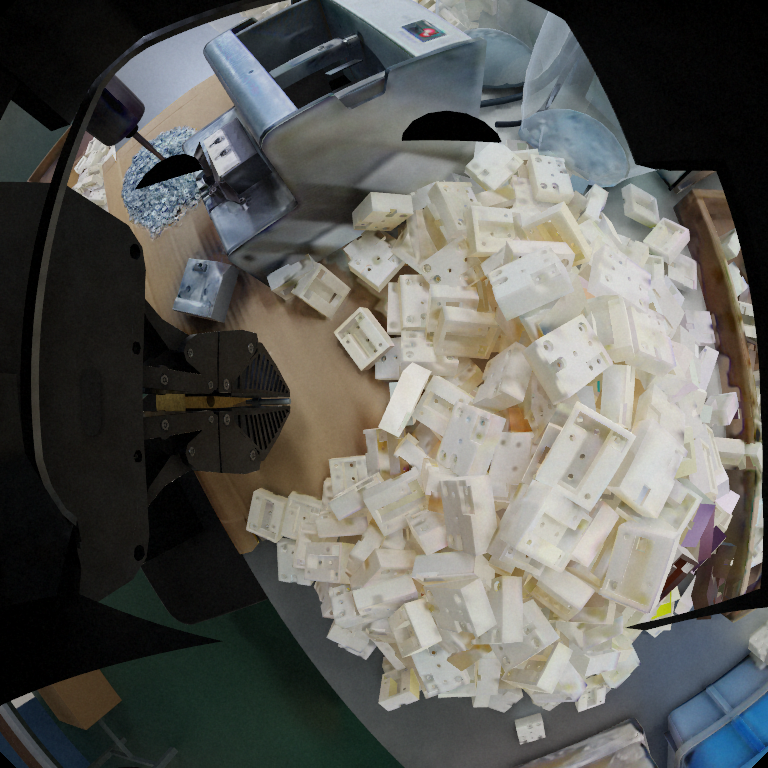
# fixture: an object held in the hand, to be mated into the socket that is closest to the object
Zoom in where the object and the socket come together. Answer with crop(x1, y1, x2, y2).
crop(200, 360, 310, 470)
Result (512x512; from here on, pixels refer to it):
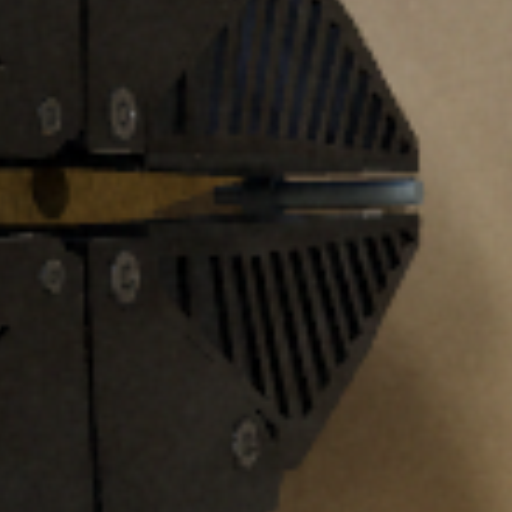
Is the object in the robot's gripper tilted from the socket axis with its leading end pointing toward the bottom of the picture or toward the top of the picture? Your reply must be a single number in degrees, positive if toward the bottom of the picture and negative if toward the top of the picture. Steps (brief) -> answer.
Leading end at (217, 195)
20 mm back along its center line: (358, 194)
If it were straight, that would be at (357, 176)
The difference has a component of 17.8 px toward the bottom of the picture
At about 8.18 px/mm, that's 17.8 / 8.18 = 2.2 mm
Its rear end leans asin(2.2 / 20) = 6° that way, so its leading end points toward the top of the picture
Final answer: -6
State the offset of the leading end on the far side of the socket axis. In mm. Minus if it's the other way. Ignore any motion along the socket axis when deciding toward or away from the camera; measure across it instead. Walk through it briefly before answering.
Leading end at (217, 195), socket at (49, 187)
Gap along the axis ≈ 27.3 mm
Pushed straight in, it lands at (46, 217)
Its miss has a component of 7.8 px to the near side
Scale that way ≈ 4.14 px/mm
Offset = 7.8 / 4.14 = 1.9 mm
Final answer: -1.9
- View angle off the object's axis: 61°
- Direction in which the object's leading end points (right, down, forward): [-0.99, 0.02, 0.13]
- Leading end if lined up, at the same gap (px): (220, 163)
